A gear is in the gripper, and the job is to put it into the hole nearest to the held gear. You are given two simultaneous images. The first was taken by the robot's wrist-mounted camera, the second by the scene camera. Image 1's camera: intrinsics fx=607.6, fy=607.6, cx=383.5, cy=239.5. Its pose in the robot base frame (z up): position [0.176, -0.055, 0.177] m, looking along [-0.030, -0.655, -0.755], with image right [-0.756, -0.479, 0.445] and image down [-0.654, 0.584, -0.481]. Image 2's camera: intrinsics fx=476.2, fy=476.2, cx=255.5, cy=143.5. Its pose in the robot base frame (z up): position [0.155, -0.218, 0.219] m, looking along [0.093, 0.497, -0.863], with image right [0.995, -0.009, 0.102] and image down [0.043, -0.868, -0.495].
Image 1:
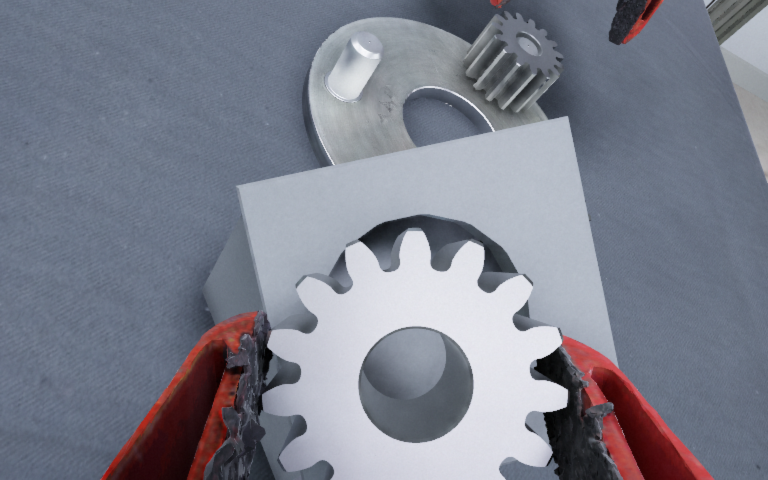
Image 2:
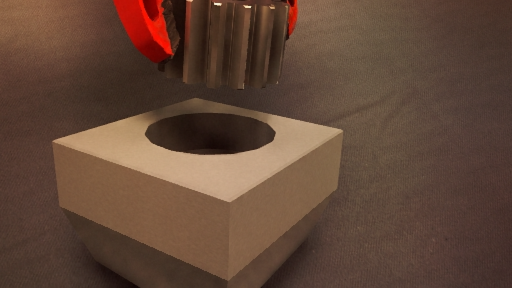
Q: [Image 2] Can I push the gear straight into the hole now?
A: Not yet. Tilt the gear's back end 3 deg to the left and 2 deg further from the camera, pivoting on its leading end. Shift the gear 2.9 mm to the left and 6.1 mm nearer to the camera. Then guide it straight in.
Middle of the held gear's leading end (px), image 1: (403, 356)
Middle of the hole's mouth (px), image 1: (424, 322)
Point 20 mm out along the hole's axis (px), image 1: (438, 340)
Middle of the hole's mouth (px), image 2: (211, 131)
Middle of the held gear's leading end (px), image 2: (220, 72)
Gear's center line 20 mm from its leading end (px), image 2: (224, 13)
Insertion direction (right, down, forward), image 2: [-0.04, 0.94, 0.34]
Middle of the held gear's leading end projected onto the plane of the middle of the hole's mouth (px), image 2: (219, 125)
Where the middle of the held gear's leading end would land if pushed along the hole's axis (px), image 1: (395, 335)
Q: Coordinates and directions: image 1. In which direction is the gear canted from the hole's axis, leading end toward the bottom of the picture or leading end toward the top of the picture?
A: Down
